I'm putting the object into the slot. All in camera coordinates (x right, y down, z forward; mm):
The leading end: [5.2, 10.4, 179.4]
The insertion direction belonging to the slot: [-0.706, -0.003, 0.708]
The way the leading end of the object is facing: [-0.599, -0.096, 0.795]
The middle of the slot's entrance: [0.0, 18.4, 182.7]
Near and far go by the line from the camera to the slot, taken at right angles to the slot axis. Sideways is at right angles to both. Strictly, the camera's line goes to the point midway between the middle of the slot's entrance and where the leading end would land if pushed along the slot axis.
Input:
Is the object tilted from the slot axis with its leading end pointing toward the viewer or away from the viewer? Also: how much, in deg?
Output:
Away, 7°
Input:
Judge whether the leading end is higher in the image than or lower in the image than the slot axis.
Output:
Higher
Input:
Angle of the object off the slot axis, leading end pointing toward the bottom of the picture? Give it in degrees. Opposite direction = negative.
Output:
-6
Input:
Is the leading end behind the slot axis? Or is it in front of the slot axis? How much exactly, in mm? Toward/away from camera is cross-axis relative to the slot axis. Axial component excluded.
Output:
0 mm
